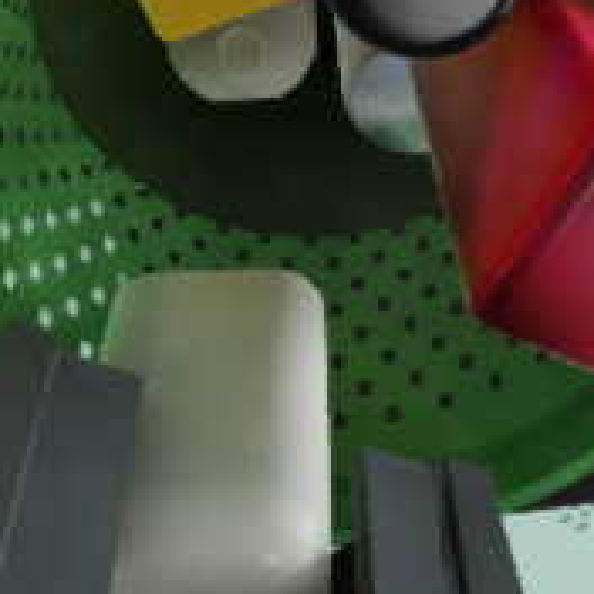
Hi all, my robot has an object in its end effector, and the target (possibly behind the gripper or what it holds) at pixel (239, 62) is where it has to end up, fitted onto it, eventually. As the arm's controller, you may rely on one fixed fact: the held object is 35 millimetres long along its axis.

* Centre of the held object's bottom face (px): (220, 350)
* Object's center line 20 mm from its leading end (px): (209, 486)
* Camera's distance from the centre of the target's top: 15.0 cm
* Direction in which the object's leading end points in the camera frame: [0.11, -0.55, 0.83]
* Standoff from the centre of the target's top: 48 mm
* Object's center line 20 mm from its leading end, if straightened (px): (208, 498)
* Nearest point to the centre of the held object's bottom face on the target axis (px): (222, 291)

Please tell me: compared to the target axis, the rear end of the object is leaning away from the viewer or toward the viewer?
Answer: Toward

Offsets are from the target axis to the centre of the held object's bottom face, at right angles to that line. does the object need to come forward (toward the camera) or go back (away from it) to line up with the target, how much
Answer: forward, 8 mm

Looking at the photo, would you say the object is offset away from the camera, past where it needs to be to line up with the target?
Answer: Yes
